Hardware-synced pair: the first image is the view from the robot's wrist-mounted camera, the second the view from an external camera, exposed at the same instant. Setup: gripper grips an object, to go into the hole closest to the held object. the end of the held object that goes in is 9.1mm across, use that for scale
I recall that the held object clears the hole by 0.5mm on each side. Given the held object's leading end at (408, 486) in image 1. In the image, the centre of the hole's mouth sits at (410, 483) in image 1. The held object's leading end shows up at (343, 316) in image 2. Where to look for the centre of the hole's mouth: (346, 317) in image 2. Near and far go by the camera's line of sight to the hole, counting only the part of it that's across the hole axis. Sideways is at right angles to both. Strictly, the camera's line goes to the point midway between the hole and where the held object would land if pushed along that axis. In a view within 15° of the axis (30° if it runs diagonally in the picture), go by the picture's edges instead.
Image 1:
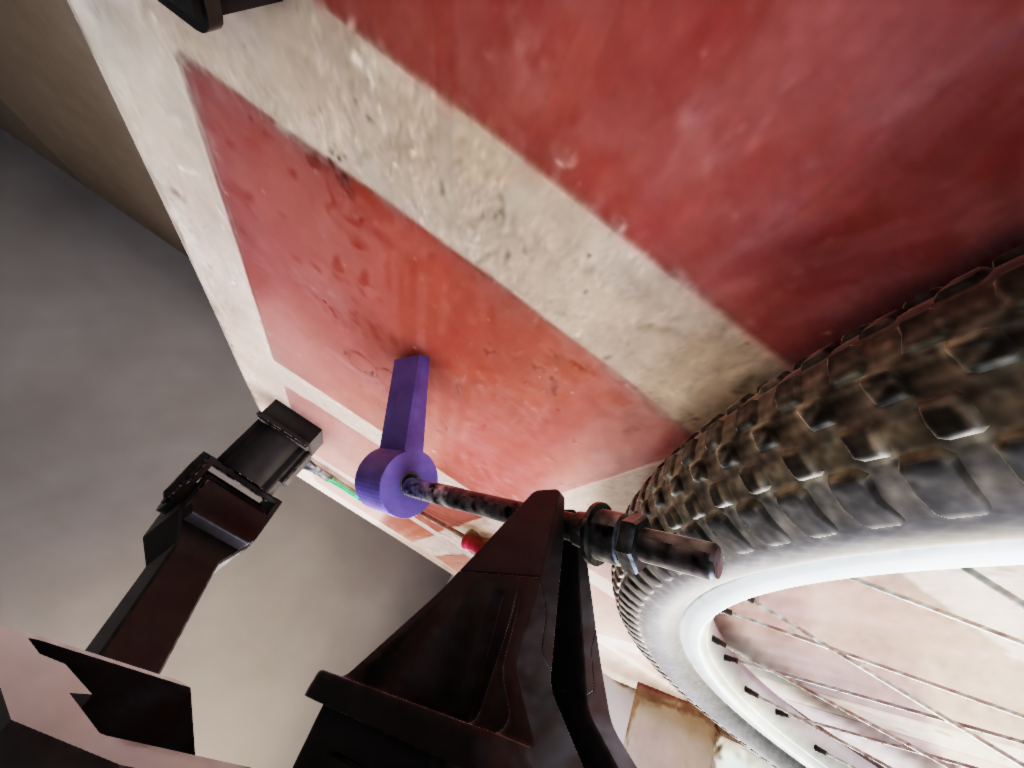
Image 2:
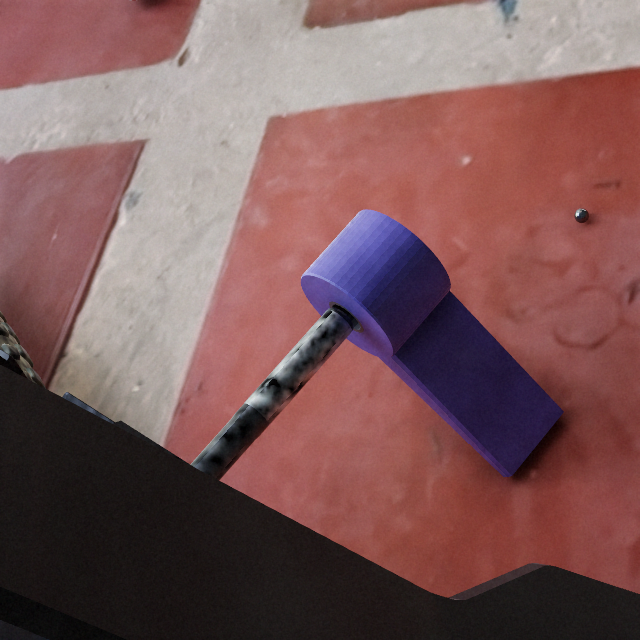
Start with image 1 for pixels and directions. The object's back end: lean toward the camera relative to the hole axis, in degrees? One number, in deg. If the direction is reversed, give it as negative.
0
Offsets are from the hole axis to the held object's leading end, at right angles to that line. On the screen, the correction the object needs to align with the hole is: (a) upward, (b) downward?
(a) upward
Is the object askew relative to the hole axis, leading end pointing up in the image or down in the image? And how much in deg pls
0°
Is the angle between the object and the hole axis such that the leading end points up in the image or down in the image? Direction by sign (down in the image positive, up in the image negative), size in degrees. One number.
0
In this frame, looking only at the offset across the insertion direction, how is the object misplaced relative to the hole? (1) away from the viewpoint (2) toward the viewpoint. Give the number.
2
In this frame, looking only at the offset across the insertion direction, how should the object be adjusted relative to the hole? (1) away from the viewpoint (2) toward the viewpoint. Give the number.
1
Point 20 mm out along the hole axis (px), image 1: (433, 488)
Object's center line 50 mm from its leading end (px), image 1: (473, 502)
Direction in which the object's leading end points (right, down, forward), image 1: [-0.73, 0.05, 0.69]
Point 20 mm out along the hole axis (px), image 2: (300, 368)
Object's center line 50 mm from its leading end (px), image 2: (226, 448)
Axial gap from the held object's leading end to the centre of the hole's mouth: 1.2 mm
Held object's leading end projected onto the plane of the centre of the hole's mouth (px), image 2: (345, 313)
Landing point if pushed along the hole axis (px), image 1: (407, 486)
